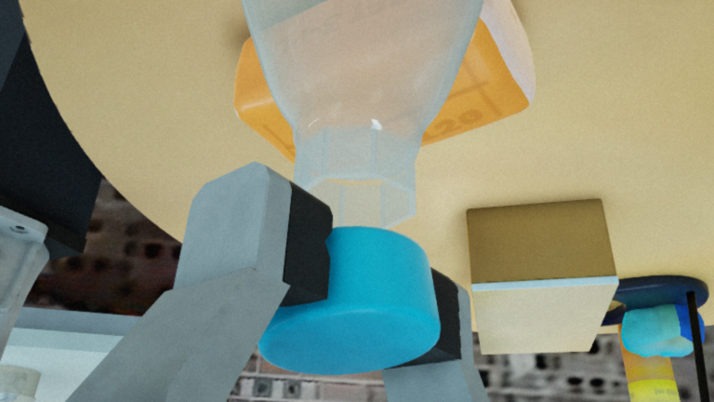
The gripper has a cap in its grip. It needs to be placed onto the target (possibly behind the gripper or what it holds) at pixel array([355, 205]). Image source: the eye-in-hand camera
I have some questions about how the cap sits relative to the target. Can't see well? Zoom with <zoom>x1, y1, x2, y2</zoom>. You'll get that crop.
<zoom>180, 32, 550, 402</zoom>
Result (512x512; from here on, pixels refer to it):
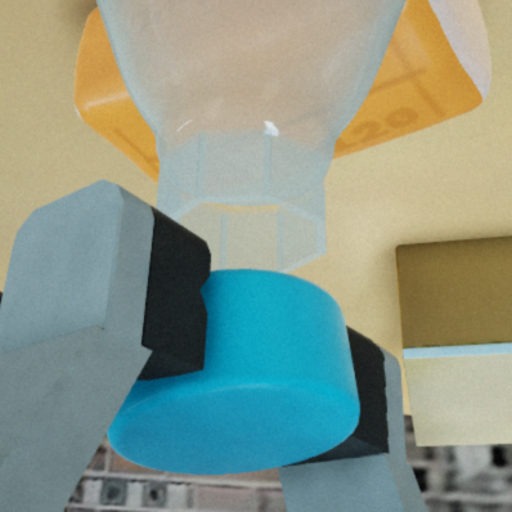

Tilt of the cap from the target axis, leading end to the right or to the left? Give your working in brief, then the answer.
Leading end at (226, 326)
10 mm back along its center line: (231, 398)
If it were straight, that would be at (223, 400)
The difference has a component of 8.8 px to the right
At about 7.99 px/mm, that's 8.8 / 7.99 = 1.1 mm
Its rear end leans asin(1.1 / 10) = 6° that way, so its leading end points to the left
=> Left

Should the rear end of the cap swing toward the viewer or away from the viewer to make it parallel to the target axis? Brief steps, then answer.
If it were straight, the cap would be seen about 67° from end-on
It's seen about 63° from end-on
Its rear end leans 67 - 63 = 4° toward the viewer, so its leading end points away from the viewer
=> Away

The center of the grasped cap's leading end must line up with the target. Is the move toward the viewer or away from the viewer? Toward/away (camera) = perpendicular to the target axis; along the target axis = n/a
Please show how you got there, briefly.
Leading end at (226, 326), target at (242, 240)
Gap along the axis ≈ 15.1 mm
Pushed straight on, it lands at (230, 227)
Its miss has a component of 12.2 px toward the viewer
Scale that way ≈ 3.42 px/mm
Offset = 12.2 / 3.42 = 3.6 mm
=> Away
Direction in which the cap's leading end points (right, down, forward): [-0.09, -0.83, 0.56]
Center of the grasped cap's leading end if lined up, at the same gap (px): (239, 337)
